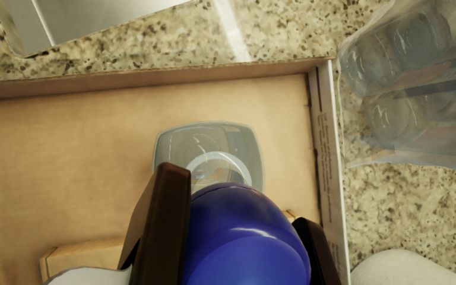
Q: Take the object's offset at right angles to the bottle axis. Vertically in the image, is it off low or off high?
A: Low

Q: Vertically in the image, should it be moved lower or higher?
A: Higher

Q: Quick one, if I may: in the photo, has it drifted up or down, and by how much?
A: Down, 1.3 mm

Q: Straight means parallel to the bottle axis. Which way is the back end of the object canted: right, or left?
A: It's canted right.

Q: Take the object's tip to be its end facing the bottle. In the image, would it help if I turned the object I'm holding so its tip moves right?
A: Yes

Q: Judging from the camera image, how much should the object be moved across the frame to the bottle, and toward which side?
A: 4.5 mm toward the right

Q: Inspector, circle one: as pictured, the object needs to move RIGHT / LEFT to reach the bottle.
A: Right

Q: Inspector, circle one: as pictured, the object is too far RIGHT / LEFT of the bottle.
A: Left

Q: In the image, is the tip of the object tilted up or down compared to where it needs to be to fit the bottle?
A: up
